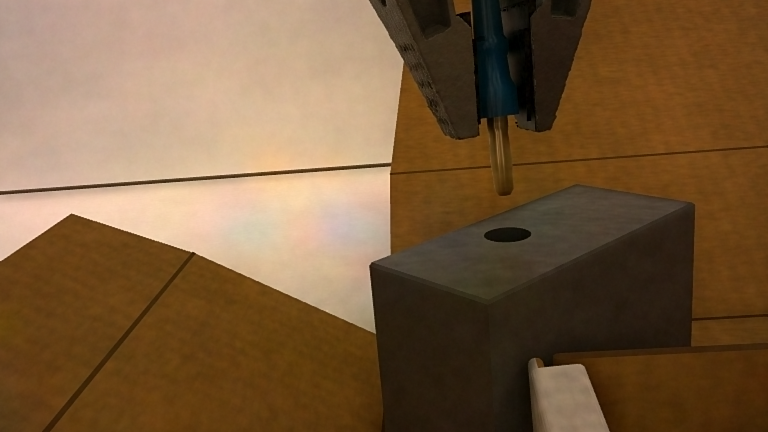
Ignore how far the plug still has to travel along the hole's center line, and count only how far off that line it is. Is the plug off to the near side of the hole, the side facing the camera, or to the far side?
far
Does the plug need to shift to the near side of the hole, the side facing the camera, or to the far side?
near
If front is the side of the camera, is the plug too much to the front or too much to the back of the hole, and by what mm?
Too much to the back, 1.8 mm.
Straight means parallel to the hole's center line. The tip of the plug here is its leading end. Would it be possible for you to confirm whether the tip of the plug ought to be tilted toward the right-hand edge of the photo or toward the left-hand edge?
It ought to be tilted toward the left-hand edge.
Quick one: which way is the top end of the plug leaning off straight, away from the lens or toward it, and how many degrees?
Away from the lens, 10°
